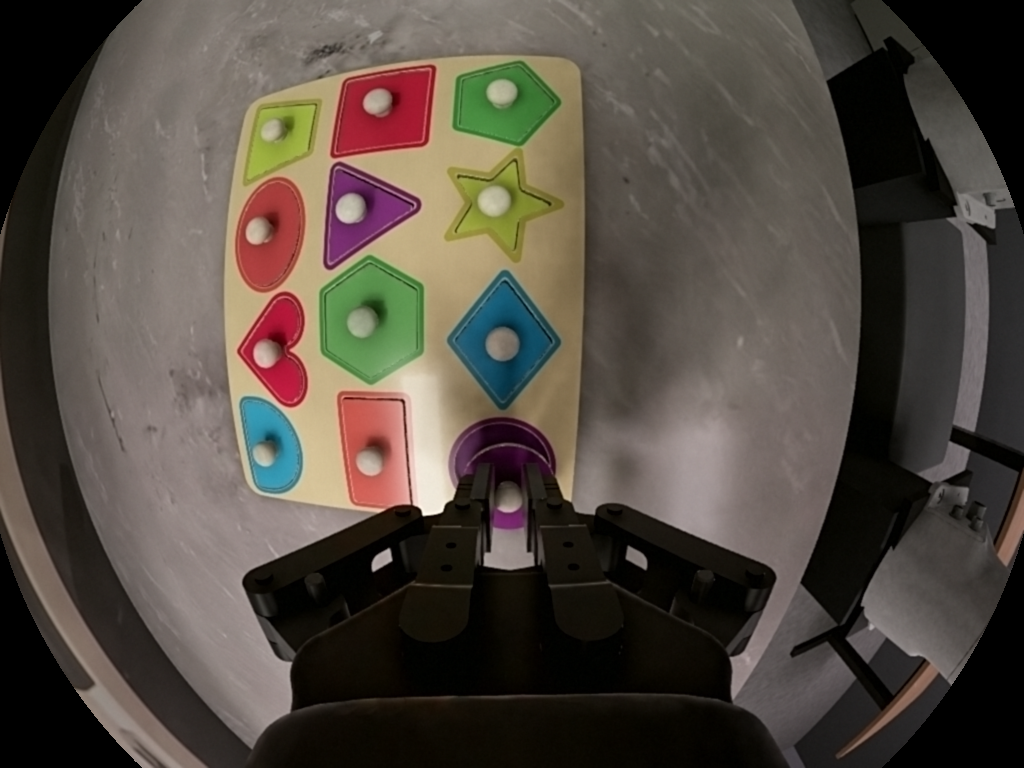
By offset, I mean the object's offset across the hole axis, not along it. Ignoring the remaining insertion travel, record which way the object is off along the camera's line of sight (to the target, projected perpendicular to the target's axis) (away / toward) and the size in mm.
Away, 8 mm

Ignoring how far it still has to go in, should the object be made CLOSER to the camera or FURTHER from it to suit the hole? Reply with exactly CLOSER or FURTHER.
CLOSER

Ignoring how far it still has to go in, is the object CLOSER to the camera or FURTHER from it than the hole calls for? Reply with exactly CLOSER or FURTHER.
FURTHER

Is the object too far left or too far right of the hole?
right

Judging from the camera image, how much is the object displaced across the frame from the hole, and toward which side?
3 mm toward the right
